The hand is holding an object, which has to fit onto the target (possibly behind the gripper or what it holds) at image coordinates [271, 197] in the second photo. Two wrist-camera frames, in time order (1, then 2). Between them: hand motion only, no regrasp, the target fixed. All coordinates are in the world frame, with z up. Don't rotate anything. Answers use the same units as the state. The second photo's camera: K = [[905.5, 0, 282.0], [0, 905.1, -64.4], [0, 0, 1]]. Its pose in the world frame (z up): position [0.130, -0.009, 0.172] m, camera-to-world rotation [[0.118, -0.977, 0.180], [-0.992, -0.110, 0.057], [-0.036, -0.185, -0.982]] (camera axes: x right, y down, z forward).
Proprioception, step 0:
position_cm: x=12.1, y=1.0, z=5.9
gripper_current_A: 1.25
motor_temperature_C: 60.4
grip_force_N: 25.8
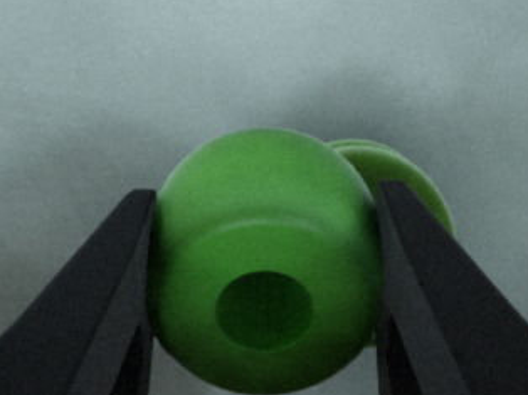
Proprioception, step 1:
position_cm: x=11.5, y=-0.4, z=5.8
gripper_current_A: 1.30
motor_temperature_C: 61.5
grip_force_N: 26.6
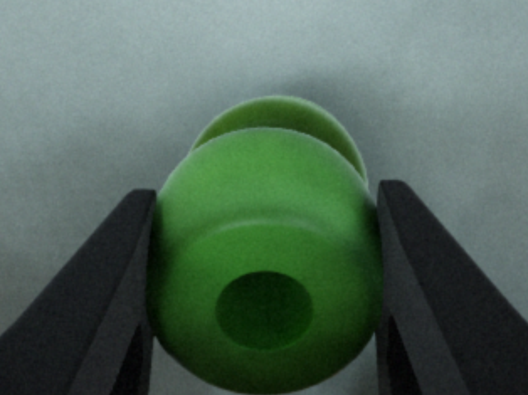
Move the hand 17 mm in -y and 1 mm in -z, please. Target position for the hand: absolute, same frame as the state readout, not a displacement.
x=11.5, y=-2.1, z=5.7
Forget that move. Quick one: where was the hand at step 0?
x=12.1, y=1.0, z=5.9
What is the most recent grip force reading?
26.6 N
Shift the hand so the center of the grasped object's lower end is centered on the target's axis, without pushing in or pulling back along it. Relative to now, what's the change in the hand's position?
x=0.0, y=0.0, z=0.0
